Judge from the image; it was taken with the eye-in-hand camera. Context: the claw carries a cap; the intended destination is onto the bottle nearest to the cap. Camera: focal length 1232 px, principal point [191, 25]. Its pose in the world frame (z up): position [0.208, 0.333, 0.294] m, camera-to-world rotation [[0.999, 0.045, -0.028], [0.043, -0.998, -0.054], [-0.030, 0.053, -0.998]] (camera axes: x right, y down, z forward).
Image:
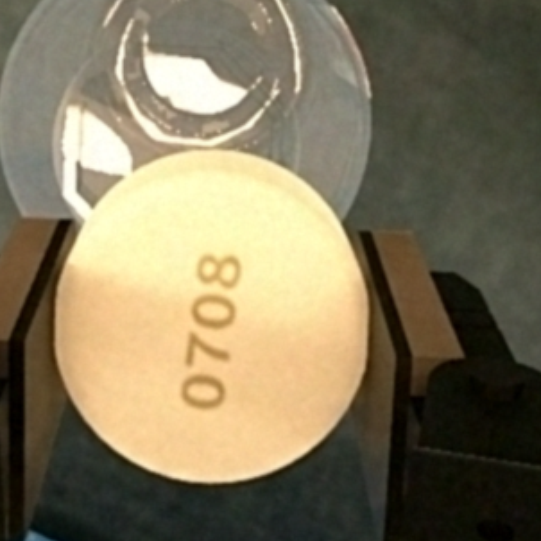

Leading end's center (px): [212, 289]
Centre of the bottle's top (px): [173, 156]
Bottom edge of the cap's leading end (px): [212, 428]
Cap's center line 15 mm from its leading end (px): [211, 327]
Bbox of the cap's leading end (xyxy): [70, 148, 355, 428]
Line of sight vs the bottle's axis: 9°
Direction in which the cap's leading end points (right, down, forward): [0.03, -0.07, 1.00]
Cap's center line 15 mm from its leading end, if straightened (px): [210, 325]
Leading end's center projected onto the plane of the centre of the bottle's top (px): [213, 273]
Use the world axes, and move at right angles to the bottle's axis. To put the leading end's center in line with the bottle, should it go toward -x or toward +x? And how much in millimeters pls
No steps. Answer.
-x, 5.9 mm
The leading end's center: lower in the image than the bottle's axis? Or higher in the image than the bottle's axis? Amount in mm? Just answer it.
Lower, 15.5 mm
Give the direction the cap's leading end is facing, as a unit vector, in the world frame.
[-0.01, 0.02, -1.00]
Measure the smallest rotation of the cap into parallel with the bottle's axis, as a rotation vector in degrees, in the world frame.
[-1, 0, 0]
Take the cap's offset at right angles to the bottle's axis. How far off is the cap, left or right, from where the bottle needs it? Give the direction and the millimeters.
5.2 mm right
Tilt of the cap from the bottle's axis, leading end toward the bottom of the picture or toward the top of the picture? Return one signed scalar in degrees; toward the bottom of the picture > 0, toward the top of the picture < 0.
-1
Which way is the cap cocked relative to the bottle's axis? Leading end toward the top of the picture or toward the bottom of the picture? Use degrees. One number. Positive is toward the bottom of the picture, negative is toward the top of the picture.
-1
